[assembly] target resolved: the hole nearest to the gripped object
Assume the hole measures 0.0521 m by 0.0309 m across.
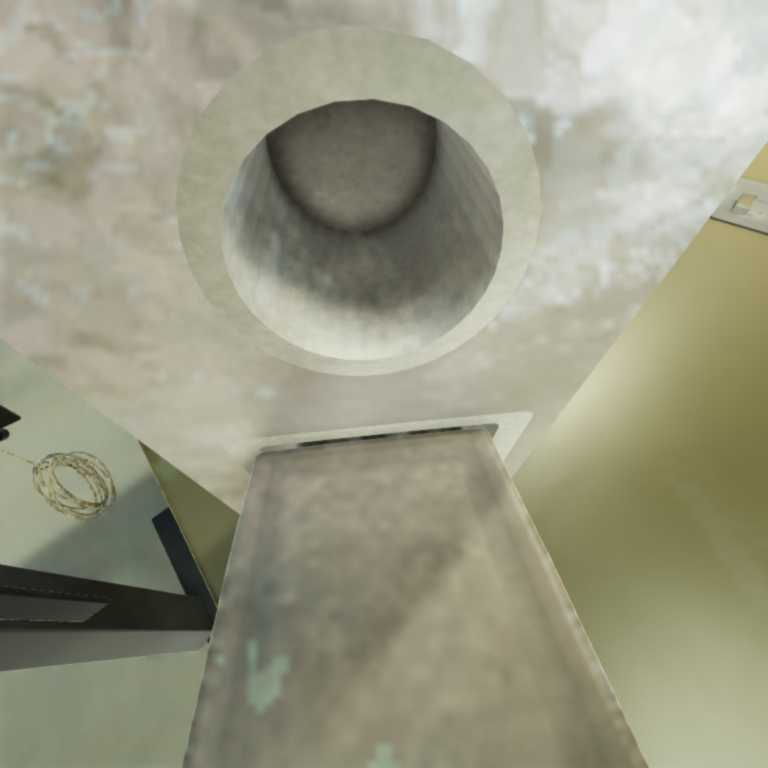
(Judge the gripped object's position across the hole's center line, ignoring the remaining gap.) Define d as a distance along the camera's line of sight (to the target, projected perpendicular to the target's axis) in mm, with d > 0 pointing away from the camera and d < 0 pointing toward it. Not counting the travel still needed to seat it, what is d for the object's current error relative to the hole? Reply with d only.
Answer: -1.2

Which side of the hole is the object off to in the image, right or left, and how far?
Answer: Left, 1.6 mm

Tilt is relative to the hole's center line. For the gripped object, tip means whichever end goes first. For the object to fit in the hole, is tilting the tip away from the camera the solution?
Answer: No

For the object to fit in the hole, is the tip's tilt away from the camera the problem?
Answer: Yes
